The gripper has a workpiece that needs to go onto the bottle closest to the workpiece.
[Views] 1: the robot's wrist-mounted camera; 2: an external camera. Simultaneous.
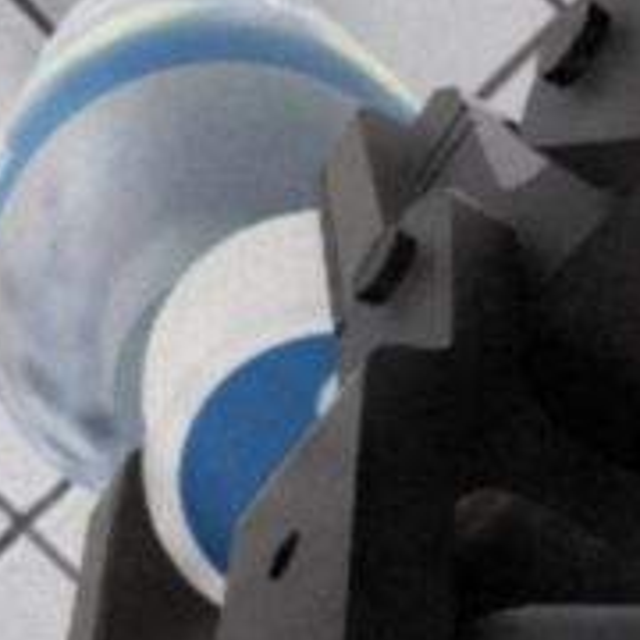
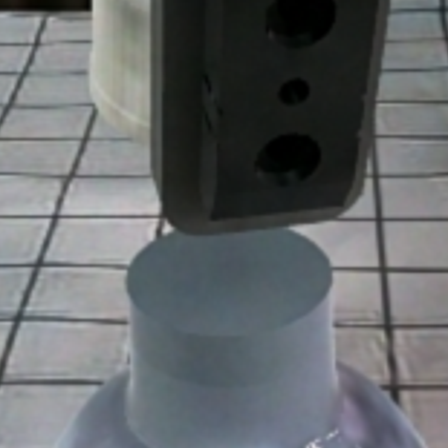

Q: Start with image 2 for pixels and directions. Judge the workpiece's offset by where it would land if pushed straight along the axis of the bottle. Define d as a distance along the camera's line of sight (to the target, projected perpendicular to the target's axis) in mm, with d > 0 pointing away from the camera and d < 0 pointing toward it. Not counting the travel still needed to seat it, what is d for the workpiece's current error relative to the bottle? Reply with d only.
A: 9.4

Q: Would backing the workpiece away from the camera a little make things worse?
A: Yes

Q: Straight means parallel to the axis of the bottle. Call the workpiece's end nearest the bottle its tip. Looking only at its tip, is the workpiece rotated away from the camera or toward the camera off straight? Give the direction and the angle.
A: Away from the camera, 9°

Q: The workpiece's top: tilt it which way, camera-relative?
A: Away from the camera.

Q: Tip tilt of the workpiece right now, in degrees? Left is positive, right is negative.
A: +5°

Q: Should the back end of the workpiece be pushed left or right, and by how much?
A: Left, 5°
